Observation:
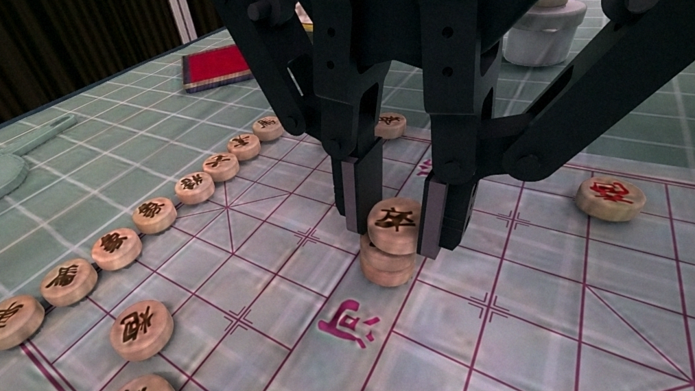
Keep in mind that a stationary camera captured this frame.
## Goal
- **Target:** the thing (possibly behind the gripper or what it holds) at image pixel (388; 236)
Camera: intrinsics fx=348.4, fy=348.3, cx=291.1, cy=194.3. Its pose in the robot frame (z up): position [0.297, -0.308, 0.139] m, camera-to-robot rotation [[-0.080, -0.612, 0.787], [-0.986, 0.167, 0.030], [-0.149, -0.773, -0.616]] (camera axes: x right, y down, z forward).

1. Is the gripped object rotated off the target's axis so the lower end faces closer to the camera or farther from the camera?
farther

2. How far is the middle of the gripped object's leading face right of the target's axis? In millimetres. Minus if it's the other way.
4.0

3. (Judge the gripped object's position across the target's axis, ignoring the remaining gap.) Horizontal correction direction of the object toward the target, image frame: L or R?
L

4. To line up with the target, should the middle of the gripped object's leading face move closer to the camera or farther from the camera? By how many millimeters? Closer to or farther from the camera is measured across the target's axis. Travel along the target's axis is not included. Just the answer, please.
farther, 2.0 mm

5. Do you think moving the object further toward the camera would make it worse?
Yes

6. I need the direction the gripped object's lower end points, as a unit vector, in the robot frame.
[0.06, -0.06, -1.00]

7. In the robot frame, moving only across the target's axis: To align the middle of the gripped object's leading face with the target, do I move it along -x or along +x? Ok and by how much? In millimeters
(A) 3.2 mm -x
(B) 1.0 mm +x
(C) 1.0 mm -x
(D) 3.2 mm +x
D

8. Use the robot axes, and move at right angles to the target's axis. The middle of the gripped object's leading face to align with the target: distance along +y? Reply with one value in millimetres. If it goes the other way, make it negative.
3.2
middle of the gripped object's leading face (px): (398, 232)
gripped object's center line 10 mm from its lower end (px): (398, 216)
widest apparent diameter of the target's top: 58 px
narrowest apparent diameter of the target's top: 40 px
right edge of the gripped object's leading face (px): (429, 234)
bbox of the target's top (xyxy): [360, 217, 417, 258]
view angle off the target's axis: 44 deg
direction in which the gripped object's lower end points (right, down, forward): [0.21, 0.72, 0.66]
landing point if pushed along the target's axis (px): (397, 240)
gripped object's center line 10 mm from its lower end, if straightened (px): (399, 215)
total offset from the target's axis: 4.5 mm
